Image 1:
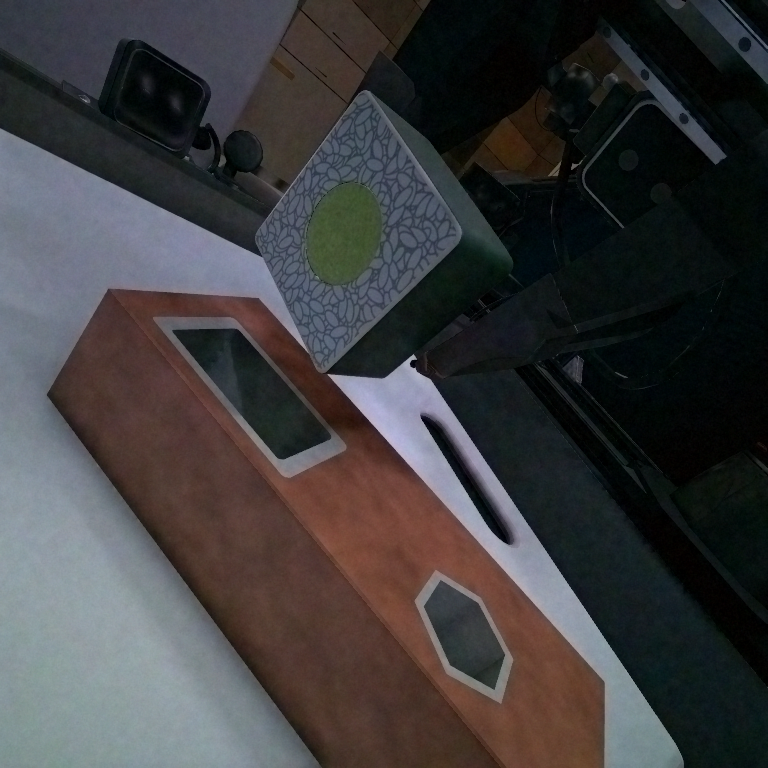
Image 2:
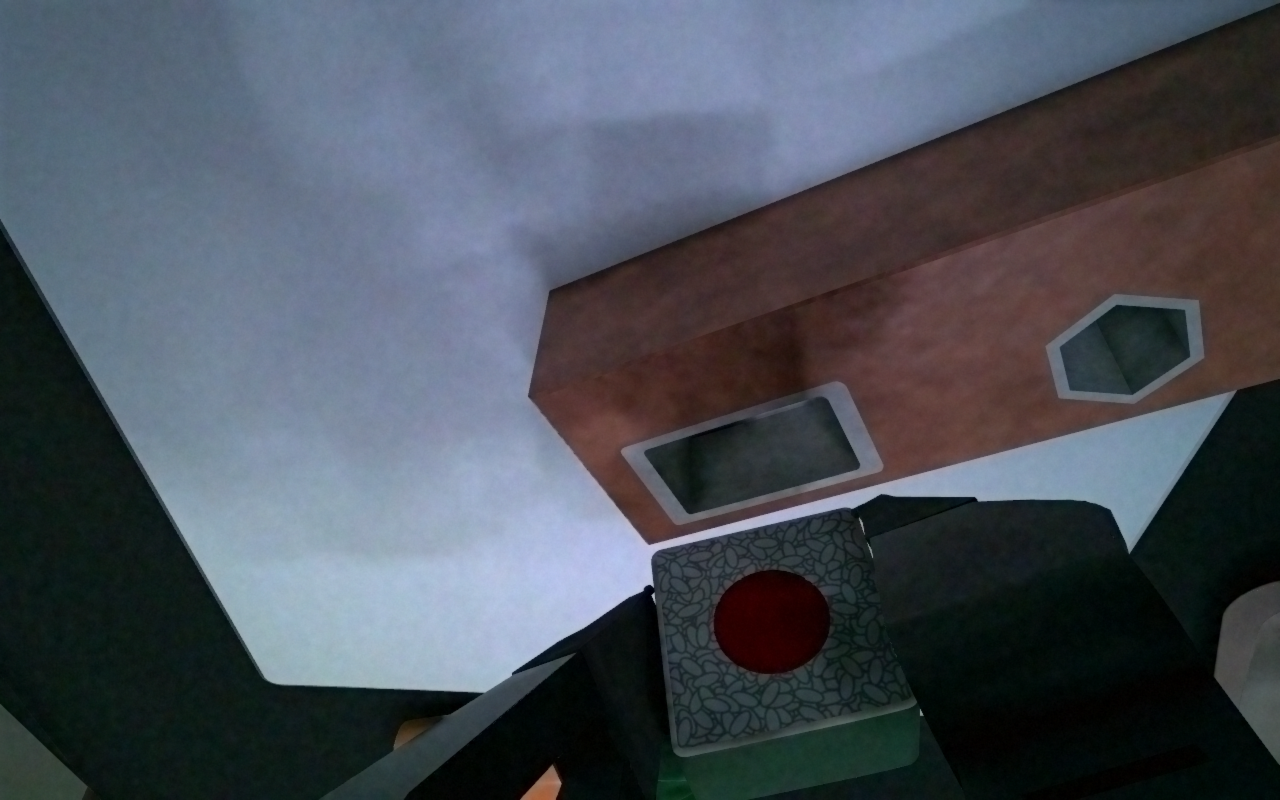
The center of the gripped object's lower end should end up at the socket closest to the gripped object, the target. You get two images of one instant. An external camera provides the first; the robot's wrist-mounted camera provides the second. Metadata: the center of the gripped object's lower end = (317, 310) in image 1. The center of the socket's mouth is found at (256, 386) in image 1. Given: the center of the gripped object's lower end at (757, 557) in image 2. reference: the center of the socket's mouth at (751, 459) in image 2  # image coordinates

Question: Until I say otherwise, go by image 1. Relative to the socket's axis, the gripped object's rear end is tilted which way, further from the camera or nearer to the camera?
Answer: Nearer
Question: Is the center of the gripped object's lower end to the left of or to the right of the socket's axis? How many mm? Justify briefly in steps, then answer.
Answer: Leading end at (317, 310), socket at (256, 386)
Gap along the axis ≈ 24.1 mm
Pushed straight in, it lands at (256, 387)
Its miss has a component of 0.4 px to the right
Scale that way ≈ 4.39 px/mm
Offset = 0.4 / 4.39 = 0.1 mm
So: Right, 0.1 mm
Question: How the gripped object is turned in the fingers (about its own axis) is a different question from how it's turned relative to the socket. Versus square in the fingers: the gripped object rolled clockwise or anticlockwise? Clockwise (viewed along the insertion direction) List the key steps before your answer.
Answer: Across its leading end, its midline runs from (285, 248) to (352, 380)
Square in the fingers, that would run from (270, 245) to (366, 378)
So it's rolled about 16° clockwise
So: Clockwise
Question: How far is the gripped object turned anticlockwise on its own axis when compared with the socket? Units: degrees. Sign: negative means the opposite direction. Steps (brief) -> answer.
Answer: Across its leading end, its midline runs from (285, 248) to (352, 380)
Matched to the socket, that would run from (271, 245) to (365, 378)
So it's rolled about 14° clockwise
So: -14
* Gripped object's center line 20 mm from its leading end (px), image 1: (380, 246)
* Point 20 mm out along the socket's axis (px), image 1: (306, 324)
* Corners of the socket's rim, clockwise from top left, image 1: (169, 329), (238, 328), (333, 437), (279, 461)
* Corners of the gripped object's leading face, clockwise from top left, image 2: (648, 549), (853, 502), (858, 565), (671, 607)
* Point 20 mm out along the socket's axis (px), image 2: (756, 539)
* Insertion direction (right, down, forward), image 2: [0.05, -0.70, 0.71]
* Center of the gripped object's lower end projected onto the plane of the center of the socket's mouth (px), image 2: (752, 459)
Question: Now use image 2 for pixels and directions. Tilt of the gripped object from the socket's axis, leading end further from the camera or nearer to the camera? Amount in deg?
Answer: Nearer, 2°
